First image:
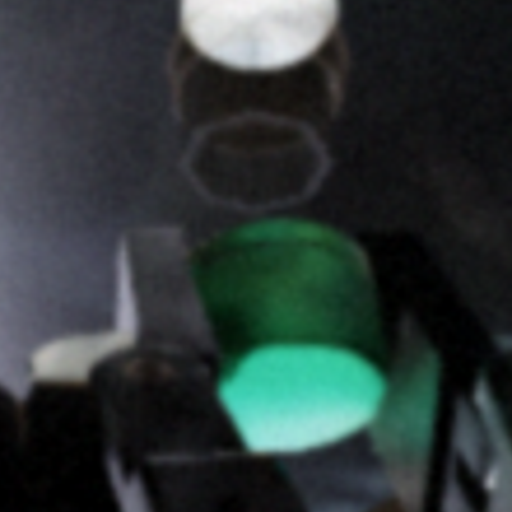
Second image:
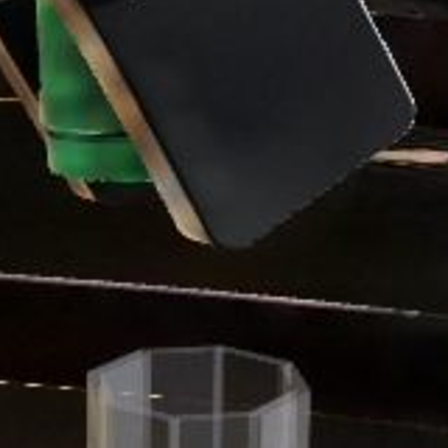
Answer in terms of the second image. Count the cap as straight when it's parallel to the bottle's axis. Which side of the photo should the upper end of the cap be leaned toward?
The right.
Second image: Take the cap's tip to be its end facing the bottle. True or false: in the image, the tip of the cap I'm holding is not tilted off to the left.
True
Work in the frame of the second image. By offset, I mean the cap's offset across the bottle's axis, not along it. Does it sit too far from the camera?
Yes.
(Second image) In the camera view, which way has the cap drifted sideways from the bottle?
To the left
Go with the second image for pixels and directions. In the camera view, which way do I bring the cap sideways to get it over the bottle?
To the right
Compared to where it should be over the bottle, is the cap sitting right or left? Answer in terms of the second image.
left
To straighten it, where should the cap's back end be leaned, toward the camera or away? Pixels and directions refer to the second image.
It should be leaned toward the camera.
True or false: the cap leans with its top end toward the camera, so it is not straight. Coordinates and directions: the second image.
False
